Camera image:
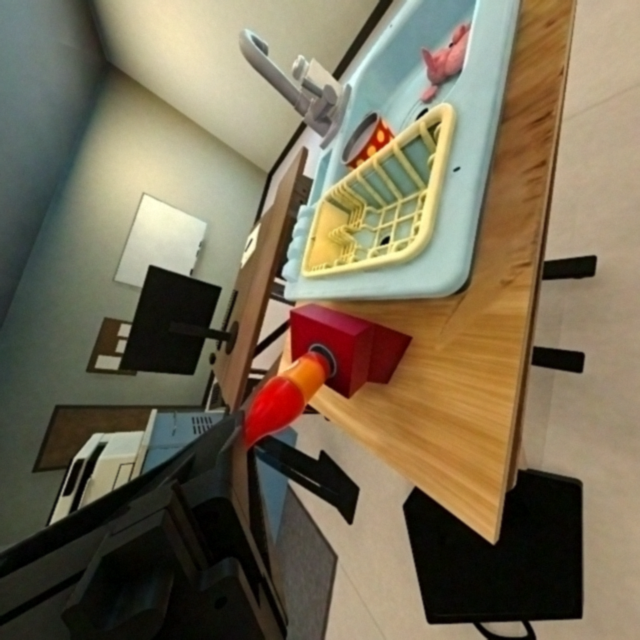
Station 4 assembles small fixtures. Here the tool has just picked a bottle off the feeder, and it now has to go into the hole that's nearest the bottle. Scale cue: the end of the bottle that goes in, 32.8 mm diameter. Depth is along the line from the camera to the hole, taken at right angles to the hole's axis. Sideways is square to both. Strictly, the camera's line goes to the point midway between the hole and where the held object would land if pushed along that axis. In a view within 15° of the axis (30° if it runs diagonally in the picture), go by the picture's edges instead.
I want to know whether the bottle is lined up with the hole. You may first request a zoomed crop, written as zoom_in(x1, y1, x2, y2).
zoom_in(190, 310, 360, 480)
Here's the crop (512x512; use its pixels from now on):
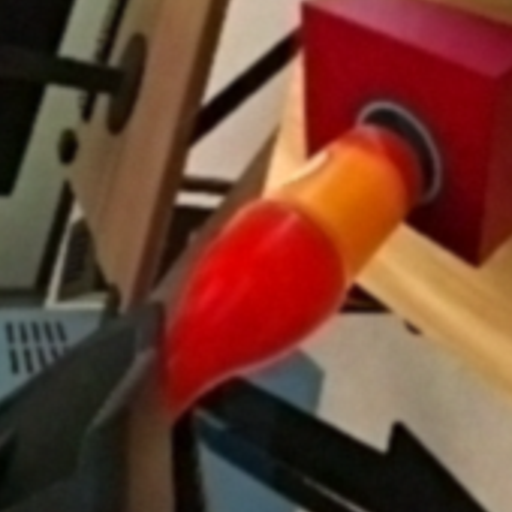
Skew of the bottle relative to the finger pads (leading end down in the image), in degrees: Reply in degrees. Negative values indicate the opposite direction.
0
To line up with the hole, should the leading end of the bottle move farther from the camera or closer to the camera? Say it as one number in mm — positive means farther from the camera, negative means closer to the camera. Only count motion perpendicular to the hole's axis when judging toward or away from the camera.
-2.6
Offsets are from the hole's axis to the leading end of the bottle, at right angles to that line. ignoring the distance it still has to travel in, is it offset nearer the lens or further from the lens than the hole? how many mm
further from the lens, 2.6 mm
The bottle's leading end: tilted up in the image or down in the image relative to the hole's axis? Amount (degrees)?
8 degrees up
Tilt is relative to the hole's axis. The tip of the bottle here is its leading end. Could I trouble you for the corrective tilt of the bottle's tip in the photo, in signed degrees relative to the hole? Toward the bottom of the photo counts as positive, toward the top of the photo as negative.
+8°
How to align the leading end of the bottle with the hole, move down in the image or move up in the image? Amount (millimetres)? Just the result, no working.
0.7 mm up
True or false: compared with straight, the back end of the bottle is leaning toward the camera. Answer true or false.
true
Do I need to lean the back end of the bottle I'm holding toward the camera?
No.
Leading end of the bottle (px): (382,165)
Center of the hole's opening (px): (395,154)
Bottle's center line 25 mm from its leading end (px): (343,204)
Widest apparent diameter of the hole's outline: 101 px
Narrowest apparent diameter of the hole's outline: 63 px
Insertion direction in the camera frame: [0.66, -0.28, 0.69]
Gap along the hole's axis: 5.3 mm
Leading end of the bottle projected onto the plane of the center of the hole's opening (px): (392,158)
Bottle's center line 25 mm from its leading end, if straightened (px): (325,201)
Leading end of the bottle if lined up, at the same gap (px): (385,161)
